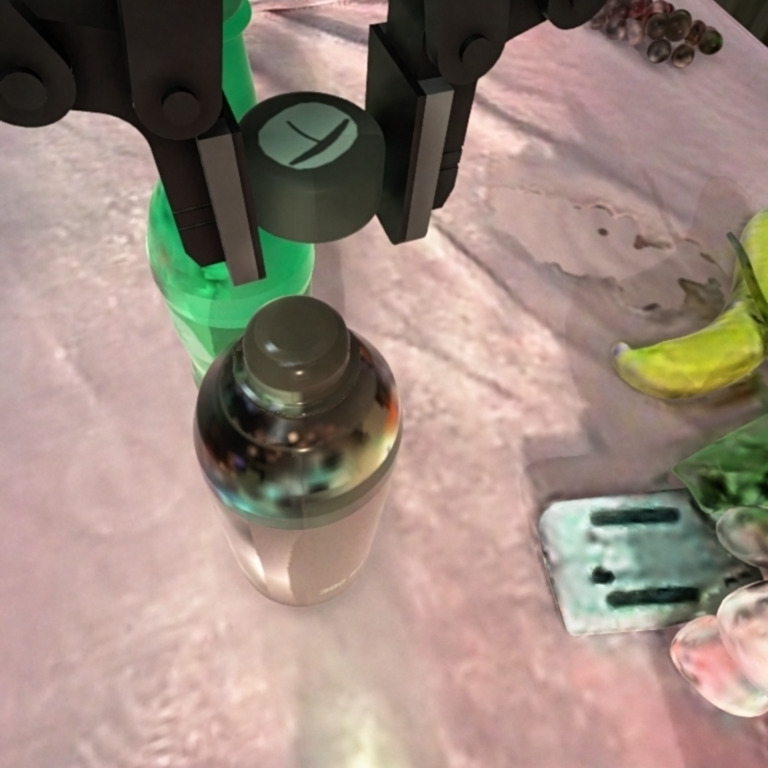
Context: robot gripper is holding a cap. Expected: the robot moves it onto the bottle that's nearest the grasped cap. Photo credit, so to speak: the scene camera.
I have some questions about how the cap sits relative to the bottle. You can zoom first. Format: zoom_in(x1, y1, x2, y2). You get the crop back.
zoom_in(160, 0, 560, 400)
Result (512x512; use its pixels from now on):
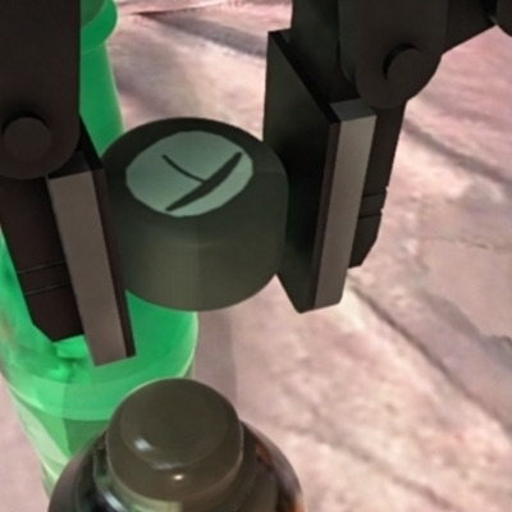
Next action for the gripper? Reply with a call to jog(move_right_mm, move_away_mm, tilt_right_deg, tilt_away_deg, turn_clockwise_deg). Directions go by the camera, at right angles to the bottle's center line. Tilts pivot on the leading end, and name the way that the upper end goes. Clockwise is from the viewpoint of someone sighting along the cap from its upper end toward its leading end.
jog(-5.3, -13.6, 0, 1, 0)
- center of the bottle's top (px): (173, 418)
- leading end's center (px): (193, 251)
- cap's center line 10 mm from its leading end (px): (190, 201)
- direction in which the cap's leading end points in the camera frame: [-0.07, 0.50, 0.86]
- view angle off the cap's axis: 46.9 degrees
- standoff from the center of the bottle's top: 27.6 mm
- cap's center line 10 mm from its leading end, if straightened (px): (190, 201)
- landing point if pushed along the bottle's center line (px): (197, 360)
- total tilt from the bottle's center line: 0.7 degrees
